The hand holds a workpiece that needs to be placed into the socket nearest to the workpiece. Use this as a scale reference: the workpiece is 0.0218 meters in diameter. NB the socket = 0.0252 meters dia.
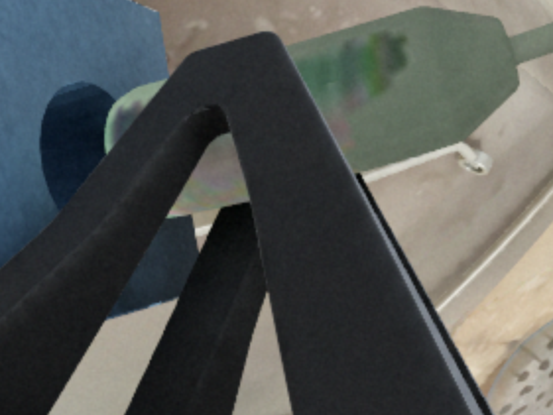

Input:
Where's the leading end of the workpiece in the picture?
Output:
[139, 155]
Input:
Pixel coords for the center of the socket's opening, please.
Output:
[97, 161]
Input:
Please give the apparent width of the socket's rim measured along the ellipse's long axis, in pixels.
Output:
166 px
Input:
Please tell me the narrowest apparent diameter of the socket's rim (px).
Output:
100 px
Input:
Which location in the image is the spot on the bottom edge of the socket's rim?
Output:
[117, 241]
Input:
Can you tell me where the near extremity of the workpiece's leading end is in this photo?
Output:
[104, 163]
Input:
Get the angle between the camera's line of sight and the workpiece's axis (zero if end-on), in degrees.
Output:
58°
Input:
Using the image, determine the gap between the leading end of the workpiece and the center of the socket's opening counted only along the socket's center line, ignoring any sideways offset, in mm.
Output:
1.7 mm
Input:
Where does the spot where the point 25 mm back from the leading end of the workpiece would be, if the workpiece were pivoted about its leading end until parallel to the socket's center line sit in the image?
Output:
[279, 121]
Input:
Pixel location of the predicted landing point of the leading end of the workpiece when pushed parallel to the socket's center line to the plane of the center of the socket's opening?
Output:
[131, 157]
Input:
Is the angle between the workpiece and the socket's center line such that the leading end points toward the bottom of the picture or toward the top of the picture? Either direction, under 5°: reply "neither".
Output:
neither
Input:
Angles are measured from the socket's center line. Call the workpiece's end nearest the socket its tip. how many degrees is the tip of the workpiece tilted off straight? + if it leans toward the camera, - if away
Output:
+2°
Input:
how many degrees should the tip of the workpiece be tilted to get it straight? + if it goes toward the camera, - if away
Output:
-2°
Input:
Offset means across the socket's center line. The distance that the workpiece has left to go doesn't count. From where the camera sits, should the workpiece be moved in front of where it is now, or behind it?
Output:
in front
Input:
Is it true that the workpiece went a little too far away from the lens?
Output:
Yes
